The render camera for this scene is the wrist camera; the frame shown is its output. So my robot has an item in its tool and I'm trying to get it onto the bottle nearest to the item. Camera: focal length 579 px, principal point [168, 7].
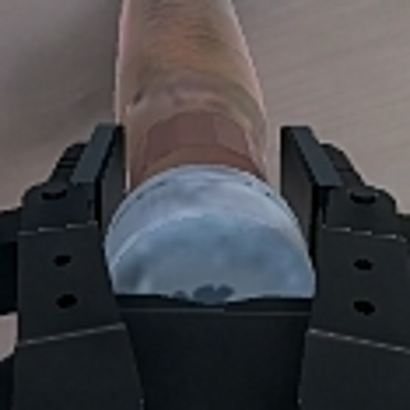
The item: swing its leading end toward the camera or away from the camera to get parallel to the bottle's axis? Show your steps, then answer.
Leading end at [203, 258]
10 mm back along its center line: [206, 289]
If it were straight, that would be at [206, 296]
The difference has a component of 6.1 px toward the camera
At about 4.35 px/mm, that's 6.1 / 4.35 = 1.4 mm
Its rear end leans asin(1.4 / 10) = 8° that way, so its leading end points away from the camera
Answer: Toward
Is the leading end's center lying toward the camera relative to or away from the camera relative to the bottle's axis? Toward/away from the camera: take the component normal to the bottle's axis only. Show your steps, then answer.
Leading end at [203, 258], bottle at [199, 205]
Gap along the axis ≈ 21.5 mm
Pushed straight on, it lands at [199, 194]
Its miss has a component of 11.4 px toward the camera
Scale that way ≈ 3.58 px/mm
Offset = 11.4 / 3.58 = 3.2 mm
Answer: Toward
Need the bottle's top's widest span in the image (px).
145 px
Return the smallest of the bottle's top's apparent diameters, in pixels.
122 px
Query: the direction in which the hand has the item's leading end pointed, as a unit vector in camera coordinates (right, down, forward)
[0.02, -0.16, 0.99]
